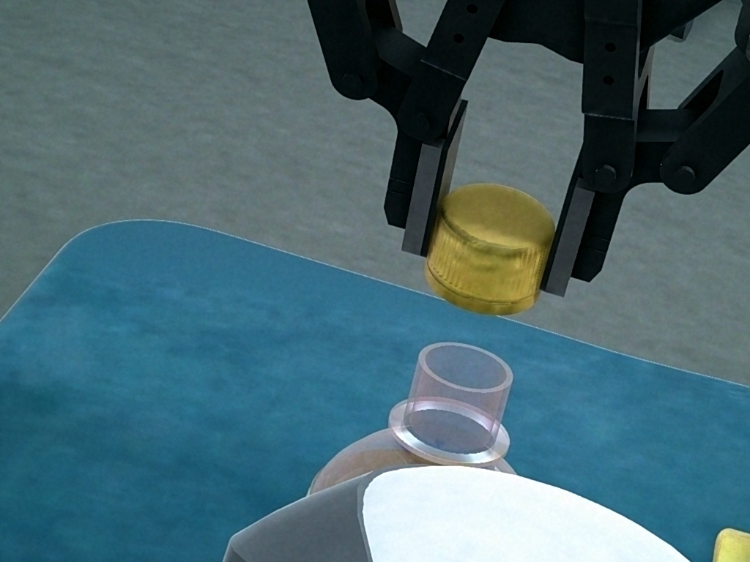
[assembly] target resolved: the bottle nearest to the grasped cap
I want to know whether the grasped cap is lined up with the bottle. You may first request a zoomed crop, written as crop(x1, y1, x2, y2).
crop(230, 130, 560, 460)
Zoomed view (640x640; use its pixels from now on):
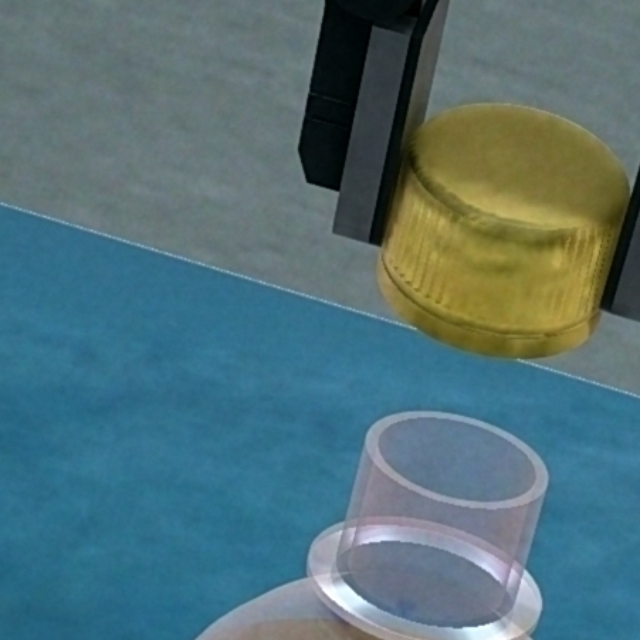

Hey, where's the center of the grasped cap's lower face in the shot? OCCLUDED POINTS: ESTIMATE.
(489, 288)

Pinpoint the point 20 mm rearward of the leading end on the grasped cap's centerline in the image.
(520, 165)

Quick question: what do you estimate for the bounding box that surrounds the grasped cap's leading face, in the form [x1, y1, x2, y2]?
[376, 219, 603, 359]

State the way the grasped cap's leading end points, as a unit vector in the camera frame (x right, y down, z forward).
[-0.17, 0.79, 0.58]

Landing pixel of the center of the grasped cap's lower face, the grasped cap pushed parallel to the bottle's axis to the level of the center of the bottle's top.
(446, 448)

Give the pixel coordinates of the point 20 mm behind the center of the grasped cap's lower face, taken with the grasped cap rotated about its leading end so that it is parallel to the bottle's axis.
(526, 154)

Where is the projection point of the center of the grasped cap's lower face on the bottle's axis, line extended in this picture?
(501, 298)

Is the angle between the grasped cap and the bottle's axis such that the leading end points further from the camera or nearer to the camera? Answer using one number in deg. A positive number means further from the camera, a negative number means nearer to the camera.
9

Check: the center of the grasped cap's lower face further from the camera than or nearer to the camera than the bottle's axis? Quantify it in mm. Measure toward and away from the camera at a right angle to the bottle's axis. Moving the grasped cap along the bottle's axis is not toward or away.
further, 2 mm

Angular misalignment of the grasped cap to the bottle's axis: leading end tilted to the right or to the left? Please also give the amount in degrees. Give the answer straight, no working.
right, 1°

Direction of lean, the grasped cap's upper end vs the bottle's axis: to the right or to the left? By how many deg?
left, 1°

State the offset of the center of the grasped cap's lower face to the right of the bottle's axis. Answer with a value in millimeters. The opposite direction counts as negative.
-2

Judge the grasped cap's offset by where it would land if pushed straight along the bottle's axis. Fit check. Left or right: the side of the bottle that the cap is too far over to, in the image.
Left
